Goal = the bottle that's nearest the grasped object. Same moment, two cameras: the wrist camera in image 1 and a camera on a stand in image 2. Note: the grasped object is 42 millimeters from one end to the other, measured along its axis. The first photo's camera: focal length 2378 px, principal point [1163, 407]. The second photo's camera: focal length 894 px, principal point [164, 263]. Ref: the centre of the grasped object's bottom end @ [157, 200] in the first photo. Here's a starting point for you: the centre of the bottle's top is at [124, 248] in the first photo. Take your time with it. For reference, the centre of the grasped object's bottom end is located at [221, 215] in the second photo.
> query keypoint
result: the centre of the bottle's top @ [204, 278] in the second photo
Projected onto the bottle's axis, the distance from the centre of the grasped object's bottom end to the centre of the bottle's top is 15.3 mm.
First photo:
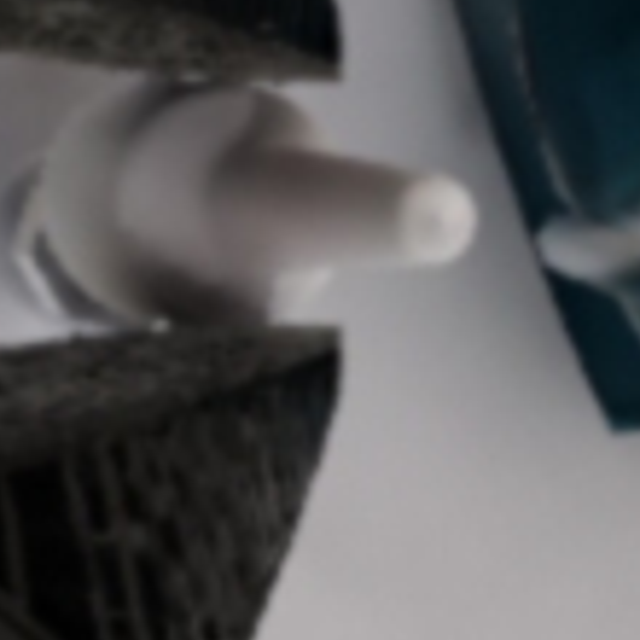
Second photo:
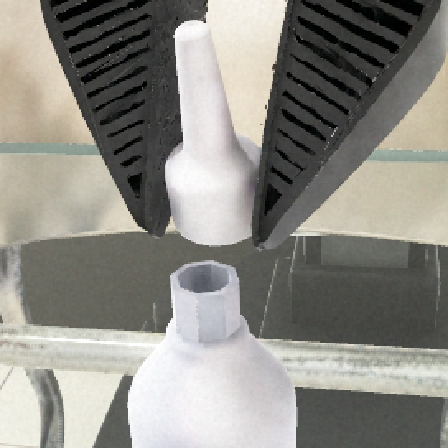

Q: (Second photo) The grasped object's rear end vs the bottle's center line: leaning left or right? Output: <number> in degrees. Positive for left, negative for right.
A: 5
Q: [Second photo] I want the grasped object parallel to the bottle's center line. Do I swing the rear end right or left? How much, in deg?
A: Right, 5 degrees
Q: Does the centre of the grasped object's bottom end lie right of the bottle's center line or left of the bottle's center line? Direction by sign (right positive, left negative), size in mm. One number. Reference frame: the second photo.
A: 4.2
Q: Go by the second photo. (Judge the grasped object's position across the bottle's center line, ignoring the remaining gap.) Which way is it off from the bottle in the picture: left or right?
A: Right
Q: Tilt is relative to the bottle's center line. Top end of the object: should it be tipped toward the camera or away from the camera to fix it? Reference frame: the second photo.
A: away
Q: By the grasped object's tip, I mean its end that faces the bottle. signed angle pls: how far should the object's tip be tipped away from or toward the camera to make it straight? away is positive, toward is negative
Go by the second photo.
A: -14°
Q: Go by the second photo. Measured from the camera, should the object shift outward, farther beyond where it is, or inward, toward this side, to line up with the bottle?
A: Outward
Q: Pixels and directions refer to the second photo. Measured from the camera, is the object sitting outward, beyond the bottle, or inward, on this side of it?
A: Inward
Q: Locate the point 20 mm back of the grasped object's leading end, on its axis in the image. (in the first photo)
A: [281, 208]
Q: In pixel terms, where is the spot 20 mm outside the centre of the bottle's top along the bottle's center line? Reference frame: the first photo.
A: [170, 258]
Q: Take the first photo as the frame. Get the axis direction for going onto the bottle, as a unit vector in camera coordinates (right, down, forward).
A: [-0.55, -0.10, 0.83]
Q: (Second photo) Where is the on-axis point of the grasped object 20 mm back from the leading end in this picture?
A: [208, 134]
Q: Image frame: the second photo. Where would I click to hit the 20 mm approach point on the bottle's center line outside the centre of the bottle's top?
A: [199, 192]
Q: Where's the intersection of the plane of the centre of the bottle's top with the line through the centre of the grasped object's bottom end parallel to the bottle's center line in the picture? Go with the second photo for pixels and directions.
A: [224, 280]
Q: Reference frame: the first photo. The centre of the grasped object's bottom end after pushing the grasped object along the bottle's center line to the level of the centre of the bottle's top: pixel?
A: [123, 196]
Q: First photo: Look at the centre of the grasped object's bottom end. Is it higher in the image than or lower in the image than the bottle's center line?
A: Higher
